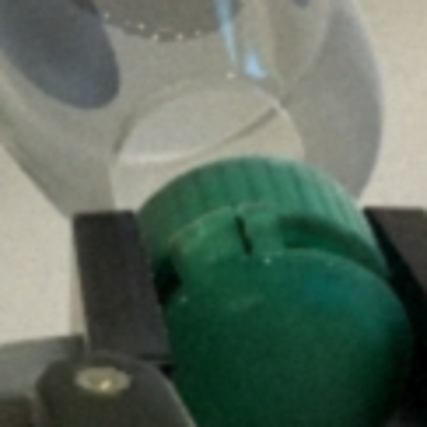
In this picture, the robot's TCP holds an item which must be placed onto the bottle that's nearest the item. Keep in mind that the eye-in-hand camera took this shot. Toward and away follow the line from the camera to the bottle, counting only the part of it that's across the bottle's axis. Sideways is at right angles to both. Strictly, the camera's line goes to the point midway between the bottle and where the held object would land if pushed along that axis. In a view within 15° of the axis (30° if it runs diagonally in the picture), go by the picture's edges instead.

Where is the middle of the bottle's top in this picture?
(204, 163)
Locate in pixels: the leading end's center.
(242, 270)
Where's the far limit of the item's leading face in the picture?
(275, 370)
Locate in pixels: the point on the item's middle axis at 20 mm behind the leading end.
(276, 372)
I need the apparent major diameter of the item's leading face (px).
264 px
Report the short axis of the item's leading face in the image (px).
218 px
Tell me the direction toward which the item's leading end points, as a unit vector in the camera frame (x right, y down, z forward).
[-0.04, -0.51, 0.86]
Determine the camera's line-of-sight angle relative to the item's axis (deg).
33°
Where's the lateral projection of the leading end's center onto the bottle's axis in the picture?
(228, 235)
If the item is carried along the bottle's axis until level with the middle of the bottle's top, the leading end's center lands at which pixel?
(217, 196)
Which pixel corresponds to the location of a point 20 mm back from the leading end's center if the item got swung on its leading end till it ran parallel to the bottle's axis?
(275, 369)
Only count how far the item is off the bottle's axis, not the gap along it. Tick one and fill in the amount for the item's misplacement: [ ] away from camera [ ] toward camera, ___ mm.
Away from camera, 5.1 mm
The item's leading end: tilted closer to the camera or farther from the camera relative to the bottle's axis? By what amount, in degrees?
Closer, 1°
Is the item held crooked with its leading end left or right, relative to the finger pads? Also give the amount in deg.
0°
